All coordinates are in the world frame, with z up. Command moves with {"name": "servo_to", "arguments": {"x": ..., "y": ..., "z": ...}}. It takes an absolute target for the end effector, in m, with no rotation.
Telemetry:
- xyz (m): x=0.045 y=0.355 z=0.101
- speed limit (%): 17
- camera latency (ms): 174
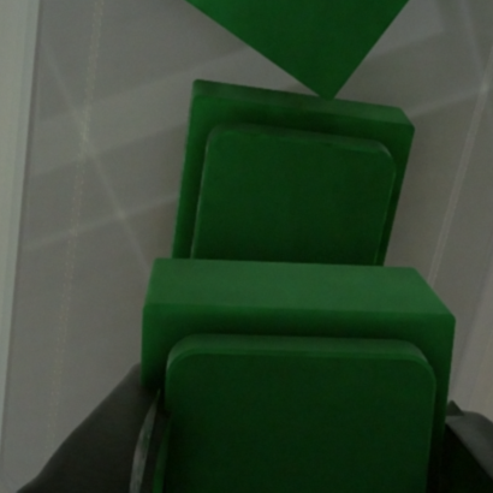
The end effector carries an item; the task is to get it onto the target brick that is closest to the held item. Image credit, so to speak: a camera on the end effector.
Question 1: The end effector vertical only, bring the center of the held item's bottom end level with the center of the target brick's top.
{"name": "servo_to", "arguments": {"x": 0.045, "y": 0.355, "z": 0.078}}
